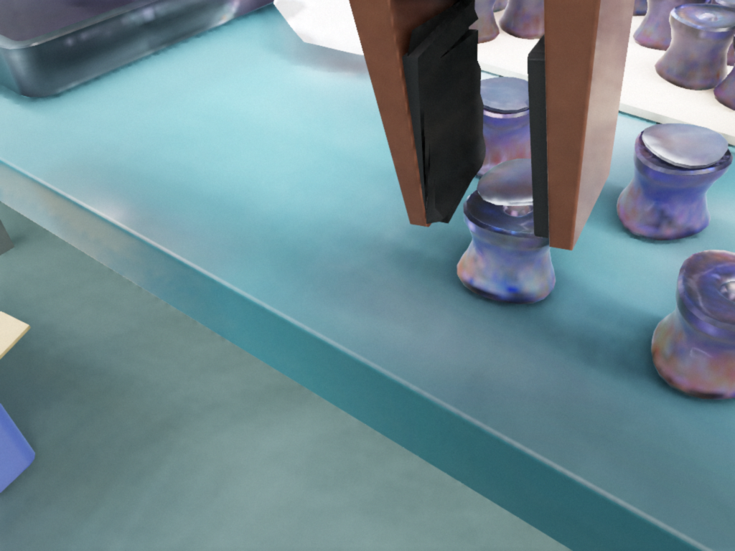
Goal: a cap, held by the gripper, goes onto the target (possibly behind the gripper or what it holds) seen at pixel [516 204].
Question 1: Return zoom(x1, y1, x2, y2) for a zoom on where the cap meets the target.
zoom(420, 80, 650, 310)
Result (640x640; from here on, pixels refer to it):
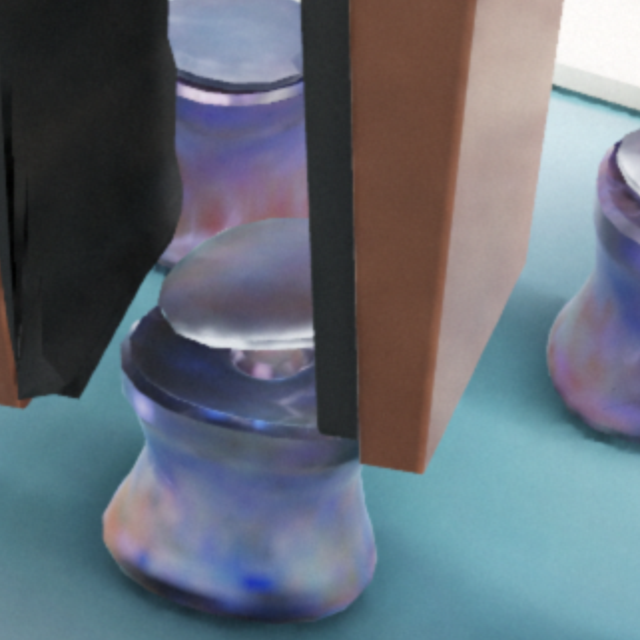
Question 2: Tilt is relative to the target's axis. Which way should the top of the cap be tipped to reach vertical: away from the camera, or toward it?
toward
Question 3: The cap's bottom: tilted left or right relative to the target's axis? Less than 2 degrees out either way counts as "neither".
right
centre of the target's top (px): (268, 345)
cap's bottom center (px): (285, 290)
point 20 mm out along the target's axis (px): (299, 127)
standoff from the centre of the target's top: 5.4 mm
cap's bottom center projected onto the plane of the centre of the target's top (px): (277, 345)
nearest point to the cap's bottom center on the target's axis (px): (276, 290)
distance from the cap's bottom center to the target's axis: 0.7 mm
